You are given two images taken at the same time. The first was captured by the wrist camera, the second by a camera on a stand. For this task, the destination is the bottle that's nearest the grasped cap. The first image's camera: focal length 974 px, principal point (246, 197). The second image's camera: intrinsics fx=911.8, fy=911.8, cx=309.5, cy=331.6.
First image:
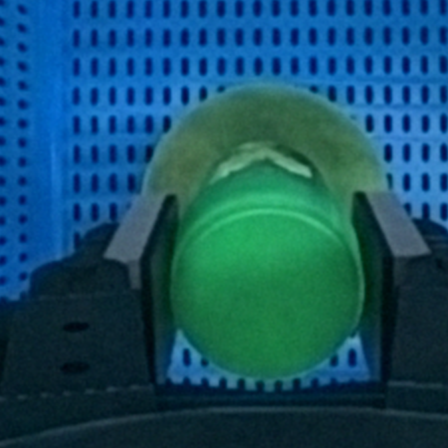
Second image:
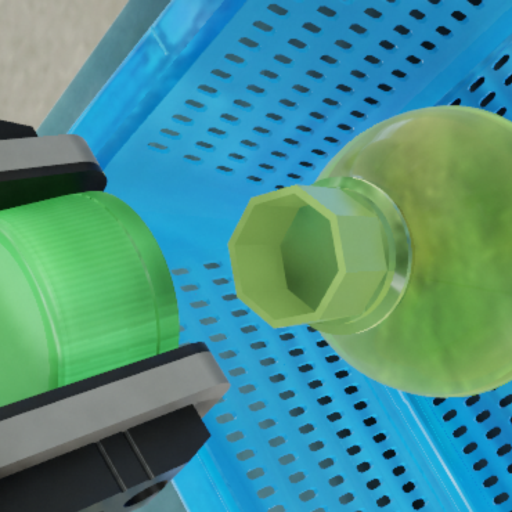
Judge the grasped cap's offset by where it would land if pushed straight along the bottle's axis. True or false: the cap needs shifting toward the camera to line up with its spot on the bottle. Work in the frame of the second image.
True

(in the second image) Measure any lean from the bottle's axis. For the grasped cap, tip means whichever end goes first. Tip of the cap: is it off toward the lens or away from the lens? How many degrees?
Toward the lens, 12°

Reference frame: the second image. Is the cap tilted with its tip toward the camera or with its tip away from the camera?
It's tilted 12° with its tip toward the camera.

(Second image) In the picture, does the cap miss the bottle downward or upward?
It misses downward in the picture.

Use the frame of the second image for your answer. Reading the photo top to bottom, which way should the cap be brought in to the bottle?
Toward the top

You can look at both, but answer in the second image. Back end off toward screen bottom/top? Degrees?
Toward screen bottom, 10°

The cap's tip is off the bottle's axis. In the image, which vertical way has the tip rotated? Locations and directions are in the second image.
Up
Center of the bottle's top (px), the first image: (262, 210)
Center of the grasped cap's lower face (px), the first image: (265, 255)
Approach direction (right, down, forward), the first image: [0.03, 0.01, 1.00]
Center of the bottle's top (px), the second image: (284, 257)
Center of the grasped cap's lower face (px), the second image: (114, 296)
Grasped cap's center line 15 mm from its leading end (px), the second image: (20, 321)
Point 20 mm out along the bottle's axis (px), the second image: (211, 259)
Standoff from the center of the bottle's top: 35.7 mm
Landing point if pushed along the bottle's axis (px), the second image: (260, 286)
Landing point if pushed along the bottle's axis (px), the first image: (267, 245)

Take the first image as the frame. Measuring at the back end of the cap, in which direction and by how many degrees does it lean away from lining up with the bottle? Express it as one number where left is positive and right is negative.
-2°

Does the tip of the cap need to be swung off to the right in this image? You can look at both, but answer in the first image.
Yes.
